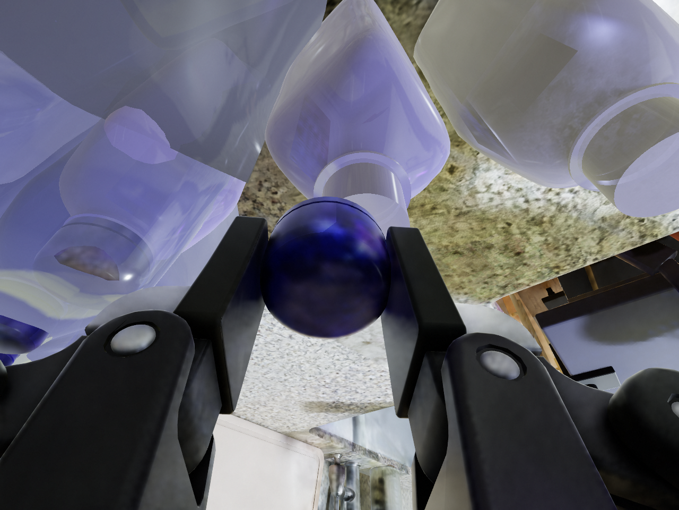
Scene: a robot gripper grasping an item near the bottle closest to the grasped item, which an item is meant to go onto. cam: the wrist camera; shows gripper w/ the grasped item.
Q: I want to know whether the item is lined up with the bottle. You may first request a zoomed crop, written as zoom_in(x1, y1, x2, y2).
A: zoom_in(200, 100, 480, 380)
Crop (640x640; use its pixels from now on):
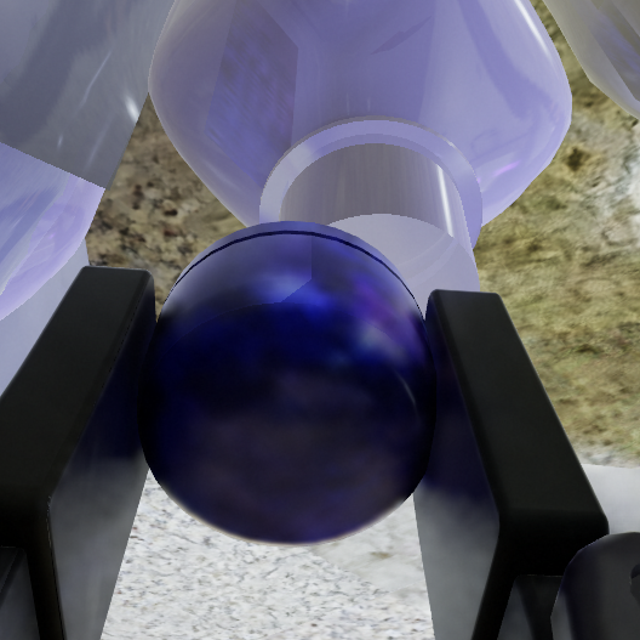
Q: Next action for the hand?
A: Tilt the item's rear end 15° away from the camera, pivoting on its leading end. Move the item 10.1 mm right and 0.7 mm away from the camera. Then guide it straight on.
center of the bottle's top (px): (375, 301)
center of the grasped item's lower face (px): (292, 346)
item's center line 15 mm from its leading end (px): (288, 418)
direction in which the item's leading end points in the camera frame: [-0.01, -0.49, 0.87]
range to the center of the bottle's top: 9.4 cm
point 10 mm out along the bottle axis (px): (379, 357)
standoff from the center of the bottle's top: 8.9 mm
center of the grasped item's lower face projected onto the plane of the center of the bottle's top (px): (295, 297)
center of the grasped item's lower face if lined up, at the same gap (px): (378, 350)
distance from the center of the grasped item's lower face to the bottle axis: 10.1 mm
